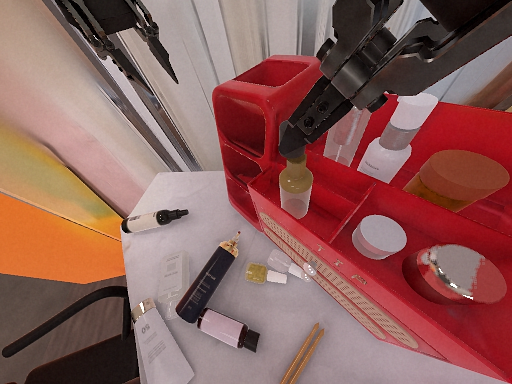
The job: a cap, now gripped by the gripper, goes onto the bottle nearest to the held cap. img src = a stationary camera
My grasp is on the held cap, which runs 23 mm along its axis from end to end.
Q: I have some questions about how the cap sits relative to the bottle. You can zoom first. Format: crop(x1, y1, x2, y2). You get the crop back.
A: crop(250, 90, 350, 190)
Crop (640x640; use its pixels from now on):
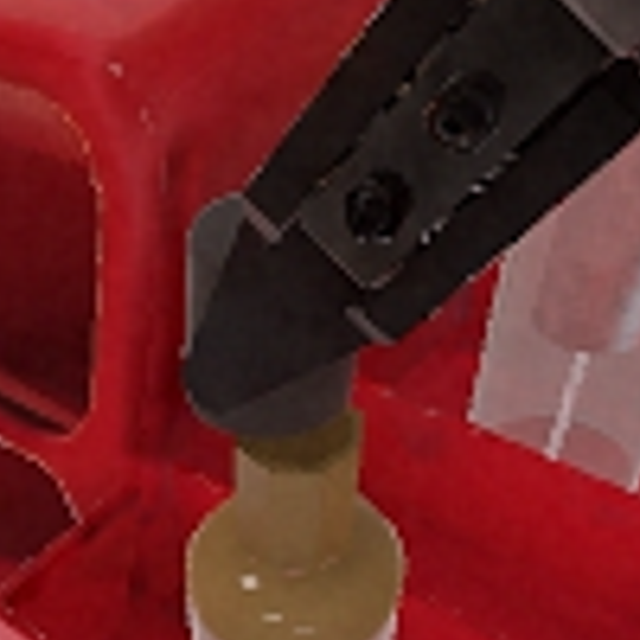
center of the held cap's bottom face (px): (266, 390)
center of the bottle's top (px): (299, 430)
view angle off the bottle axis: 49°
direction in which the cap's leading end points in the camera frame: [0.10, 0.63, 0.77]
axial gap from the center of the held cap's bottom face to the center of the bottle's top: 0.004 m
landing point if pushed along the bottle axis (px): (266, 416)
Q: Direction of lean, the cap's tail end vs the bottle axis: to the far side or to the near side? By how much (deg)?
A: far side, 3°
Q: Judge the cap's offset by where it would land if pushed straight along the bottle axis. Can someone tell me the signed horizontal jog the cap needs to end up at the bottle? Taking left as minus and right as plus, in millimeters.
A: +4 mm
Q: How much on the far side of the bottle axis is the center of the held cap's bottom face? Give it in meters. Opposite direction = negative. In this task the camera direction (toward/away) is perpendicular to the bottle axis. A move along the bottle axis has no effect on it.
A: 0.003
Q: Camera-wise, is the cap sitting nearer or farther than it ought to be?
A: farther
